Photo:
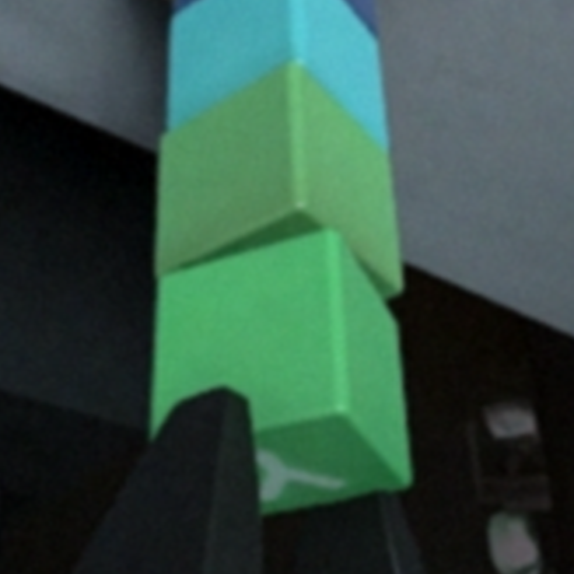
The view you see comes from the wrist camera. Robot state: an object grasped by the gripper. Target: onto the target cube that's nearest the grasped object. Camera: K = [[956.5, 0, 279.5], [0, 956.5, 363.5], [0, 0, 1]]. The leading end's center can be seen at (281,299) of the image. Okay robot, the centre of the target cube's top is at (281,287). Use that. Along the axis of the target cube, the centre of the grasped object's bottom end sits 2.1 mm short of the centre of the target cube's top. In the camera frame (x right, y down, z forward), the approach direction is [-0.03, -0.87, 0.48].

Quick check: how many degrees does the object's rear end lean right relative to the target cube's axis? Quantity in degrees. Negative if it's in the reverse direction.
0
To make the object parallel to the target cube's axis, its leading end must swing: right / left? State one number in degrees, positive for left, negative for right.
0
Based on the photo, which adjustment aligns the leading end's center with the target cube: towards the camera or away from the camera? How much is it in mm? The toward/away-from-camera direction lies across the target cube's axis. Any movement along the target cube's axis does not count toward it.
0.4 mm towards
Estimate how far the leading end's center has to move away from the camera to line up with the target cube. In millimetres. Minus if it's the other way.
-0.4
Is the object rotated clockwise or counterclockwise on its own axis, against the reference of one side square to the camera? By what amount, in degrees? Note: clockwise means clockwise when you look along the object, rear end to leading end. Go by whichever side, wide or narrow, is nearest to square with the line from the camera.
23 degrees counterclockwise
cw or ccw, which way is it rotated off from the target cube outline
cw
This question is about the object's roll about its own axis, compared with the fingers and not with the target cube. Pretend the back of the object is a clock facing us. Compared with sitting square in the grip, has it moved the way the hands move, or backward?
It has moved the way the hands move, 15°.
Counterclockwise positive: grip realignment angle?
+15°
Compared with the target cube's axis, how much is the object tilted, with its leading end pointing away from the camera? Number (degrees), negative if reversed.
1
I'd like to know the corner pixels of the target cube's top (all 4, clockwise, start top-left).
(148,279), (301,204), (408,294), (264,352)
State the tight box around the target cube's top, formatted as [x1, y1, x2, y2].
[148, 204, 408, 352]
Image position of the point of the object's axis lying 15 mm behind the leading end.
(283,383)
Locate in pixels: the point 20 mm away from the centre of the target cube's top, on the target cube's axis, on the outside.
(285,400)
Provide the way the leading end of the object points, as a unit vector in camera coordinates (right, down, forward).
[-0.02, -0.87, 0.49]
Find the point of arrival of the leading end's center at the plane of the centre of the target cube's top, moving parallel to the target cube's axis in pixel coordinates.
(280,288)
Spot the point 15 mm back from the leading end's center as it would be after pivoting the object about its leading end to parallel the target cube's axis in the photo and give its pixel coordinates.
(284,384)
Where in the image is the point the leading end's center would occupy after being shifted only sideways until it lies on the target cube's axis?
(281,298)
